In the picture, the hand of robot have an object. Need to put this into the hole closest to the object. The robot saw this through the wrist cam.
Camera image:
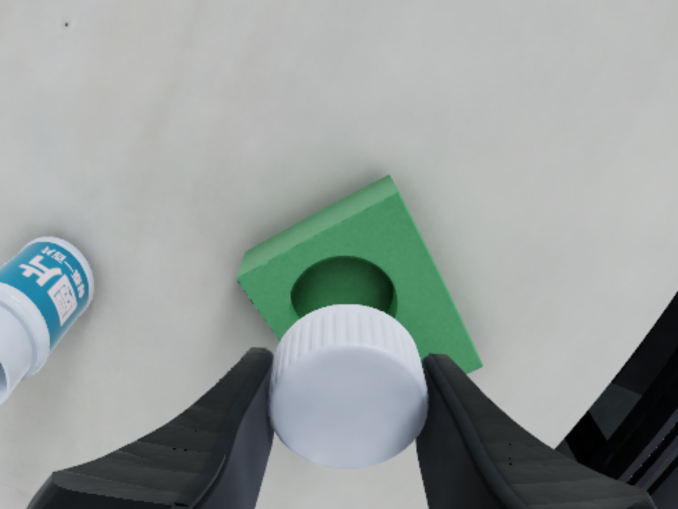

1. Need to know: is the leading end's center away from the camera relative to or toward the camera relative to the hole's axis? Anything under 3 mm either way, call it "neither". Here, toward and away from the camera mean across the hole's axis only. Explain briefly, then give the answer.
Leading end at (346, 368), hole at (343, 306)
Gap along the axis ≈ 52.4 mm
Pushed straight in, it lands at (338, 279)
Its miss has a component of 27.5 px toward the camera
Scale that way ≈ 2.64 px/mm
Offset = 27.5 / 2.64 = 10.4 mm
Answer: Toward

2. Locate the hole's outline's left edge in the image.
(289, 311)

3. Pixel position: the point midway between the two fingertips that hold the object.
(346, 383)

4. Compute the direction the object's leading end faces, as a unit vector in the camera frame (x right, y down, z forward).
[-0.02, -0.48, 0.88]

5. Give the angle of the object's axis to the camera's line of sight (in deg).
34°

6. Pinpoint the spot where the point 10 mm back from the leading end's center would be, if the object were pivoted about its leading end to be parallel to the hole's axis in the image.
(348, 392)
